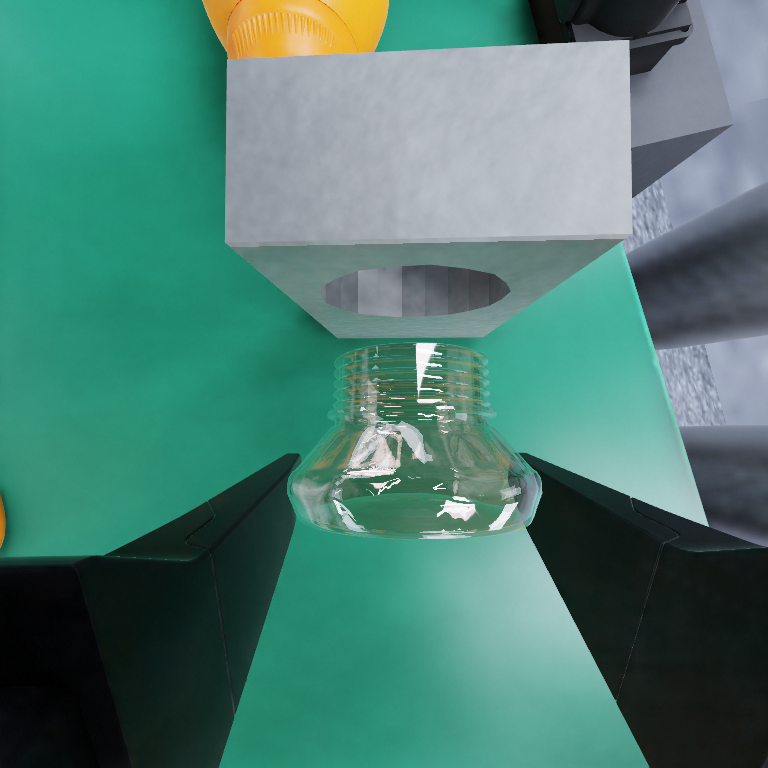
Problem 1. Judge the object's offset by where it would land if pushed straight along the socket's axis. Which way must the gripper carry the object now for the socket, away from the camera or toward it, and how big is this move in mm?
Away from the camera, 4 mm.
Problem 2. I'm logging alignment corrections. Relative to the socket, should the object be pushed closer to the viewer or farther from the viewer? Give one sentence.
It should be pushed farther from the viewer.
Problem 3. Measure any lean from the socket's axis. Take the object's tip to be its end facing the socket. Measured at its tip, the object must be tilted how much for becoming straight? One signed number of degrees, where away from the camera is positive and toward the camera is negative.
-10°
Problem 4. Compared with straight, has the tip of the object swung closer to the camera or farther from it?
farther
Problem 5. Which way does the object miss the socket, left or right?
left
